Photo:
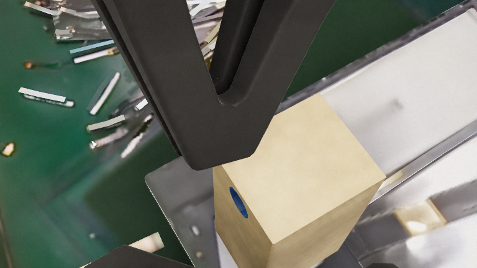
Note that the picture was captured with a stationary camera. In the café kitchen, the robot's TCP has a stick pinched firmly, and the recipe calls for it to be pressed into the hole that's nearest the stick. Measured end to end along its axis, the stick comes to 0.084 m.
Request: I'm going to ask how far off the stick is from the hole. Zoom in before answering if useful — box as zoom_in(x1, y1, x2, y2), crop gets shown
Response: zoom_in(120, 98, 290, 268)
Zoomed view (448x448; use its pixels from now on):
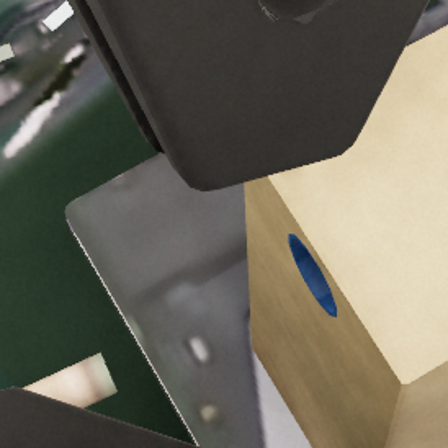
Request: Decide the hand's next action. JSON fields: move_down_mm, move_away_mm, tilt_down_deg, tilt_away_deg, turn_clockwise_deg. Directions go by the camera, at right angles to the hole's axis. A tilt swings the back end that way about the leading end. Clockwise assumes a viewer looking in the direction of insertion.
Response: {"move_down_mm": 1.7, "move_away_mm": 1.9, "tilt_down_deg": 4, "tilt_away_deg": -4, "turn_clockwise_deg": 0}
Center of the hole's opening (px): (312, 275)
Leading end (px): (109, 372)
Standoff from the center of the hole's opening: 25.9 mm
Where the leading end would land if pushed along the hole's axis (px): (308, 261)
